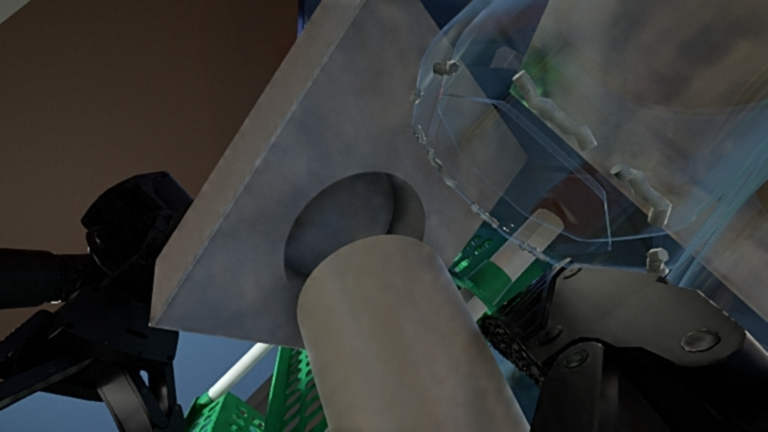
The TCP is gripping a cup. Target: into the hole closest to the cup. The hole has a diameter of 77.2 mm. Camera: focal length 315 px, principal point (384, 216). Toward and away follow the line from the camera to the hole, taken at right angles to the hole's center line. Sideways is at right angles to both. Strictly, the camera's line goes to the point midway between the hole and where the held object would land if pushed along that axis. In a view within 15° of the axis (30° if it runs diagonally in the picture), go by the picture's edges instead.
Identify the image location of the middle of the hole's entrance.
(362, 246)
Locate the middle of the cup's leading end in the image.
(376, 301)
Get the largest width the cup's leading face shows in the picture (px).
157
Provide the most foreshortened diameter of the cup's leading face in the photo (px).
114
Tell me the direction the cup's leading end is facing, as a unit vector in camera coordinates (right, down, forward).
[-0.30, -0.43, 0.85]
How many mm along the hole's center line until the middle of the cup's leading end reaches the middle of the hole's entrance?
19.3 mm
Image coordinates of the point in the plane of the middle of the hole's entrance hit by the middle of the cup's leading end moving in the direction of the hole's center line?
(359, 279)
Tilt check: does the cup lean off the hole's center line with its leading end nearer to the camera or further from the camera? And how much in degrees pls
7 degrees further
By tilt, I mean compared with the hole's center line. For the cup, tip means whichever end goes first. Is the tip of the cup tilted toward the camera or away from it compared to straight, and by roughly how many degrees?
Away from the camera, 7°
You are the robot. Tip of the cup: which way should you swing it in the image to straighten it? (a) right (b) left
b
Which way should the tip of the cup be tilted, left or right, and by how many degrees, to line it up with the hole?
Left, 10 degrees
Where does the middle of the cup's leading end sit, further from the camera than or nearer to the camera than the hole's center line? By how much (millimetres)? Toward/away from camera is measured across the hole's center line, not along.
16.1 mm further
